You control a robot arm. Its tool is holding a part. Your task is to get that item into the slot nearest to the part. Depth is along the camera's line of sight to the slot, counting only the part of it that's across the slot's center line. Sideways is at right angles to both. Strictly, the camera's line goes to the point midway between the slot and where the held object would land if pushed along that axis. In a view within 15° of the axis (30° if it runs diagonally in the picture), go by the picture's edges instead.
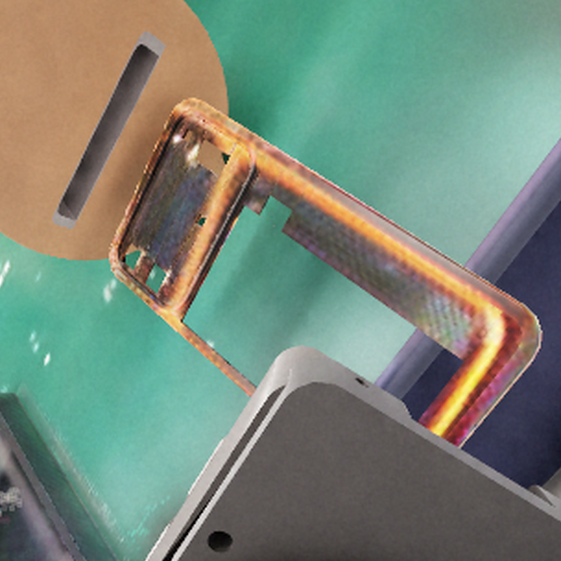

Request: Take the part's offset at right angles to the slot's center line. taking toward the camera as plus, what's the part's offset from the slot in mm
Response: -7.9 mm

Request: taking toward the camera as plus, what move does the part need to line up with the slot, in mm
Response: +7.9 mm

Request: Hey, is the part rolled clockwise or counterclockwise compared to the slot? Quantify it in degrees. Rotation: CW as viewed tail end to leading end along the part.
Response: clockwise, 1°

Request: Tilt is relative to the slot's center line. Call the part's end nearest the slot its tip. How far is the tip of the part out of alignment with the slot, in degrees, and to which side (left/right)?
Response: 10 degrees, left

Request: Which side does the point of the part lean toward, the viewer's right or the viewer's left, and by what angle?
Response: The viewer's left, 10°

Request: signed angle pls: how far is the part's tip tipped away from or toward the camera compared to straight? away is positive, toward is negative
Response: -6°

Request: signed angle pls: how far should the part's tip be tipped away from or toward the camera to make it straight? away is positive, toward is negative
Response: +6°
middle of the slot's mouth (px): [104, 138]
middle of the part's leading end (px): [145, 184]
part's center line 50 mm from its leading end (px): [222, 243]
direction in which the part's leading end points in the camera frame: [-0.70, -0.62, 0.35]
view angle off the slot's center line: 32°
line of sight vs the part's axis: 44°
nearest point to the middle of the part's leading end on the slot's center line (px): [132, 172]
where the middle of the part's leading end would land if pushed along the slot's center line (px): [117, 150]
